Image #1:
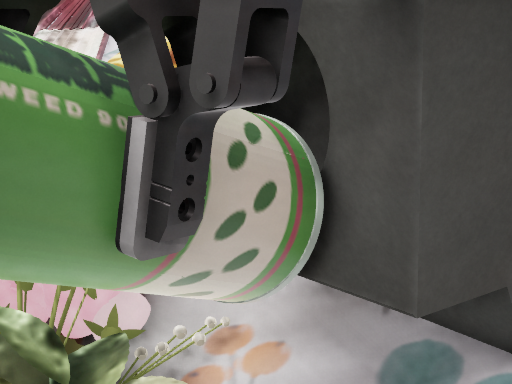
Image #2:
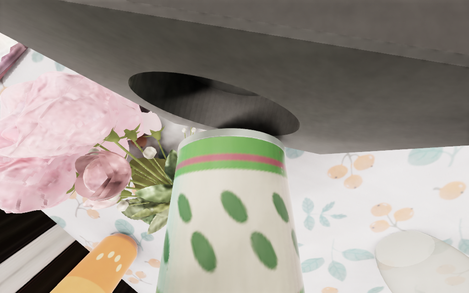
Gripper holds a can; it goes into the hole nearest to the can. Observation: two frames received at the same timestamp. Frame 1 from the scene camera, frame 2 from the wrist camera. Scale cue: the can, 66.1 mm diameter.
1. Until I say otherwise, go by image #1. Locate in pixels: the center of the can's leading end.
(242, 208)
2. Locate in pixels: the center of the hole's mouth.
(261, 110)
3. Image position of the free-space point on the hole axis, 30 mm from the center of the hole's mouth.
(193, 121)
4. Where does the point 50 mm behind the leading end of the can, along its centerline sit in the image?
(149, 188)
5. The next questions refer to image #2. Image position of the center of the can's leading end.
(231, 154)
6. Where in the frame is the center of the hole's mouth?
(218, 116)
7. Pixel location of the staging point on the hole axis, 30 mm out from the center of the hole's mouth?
(203, 181)
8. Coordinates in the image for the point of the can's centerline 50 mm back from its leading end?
(231, 245)
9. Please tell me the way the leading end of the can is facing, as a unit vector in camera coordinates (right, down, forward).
[0.00, -0.91, 0.42]
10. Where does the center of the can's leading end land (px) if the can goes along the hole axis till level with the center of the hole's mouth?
(236, 131)
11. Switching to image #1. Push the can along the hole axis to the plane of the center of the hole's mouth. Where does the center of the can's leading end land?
(276, 200)
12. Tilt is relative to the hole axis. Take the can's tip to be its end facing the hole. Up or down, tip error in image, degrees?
Down 16°
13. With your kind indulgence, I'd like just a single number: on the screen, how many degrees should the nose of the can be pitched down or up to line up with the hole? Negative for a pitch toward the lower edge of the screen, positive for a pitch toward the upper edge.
+16°
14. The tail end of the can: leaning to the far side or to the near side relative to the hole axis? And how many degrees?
Near side, 19°
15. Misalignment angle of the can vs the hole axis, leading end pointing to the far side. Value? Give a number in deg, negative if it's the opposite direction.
19
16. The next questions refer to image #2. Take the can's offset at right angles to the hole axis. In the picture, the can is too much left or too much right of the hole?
Too much right
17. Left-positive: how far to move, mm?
11.6 mm
